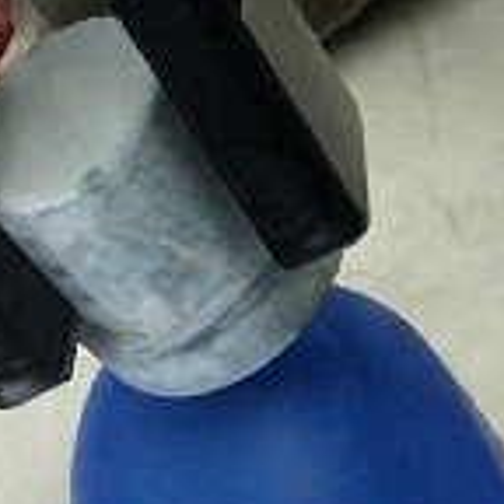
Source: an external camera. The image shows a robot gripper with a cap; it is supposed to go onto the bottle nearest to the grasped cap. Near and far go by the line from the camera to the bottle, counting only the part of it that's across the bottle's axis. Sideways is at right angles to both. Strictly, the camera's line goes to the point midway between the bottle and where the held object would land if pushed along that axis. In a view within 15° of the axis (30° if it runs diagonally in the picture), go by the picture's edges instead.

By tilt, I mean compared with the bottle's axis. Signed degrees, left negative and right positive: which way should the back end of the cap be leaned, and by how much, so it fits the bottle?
+7°
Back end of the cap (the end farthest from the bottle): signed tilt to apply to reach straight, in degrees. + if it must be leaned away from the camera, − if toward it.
5°
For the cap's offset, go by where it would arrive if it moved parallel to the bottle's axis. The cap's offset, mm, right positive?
8.1 mm
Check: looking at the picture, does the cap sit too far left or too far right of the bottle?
Too far right
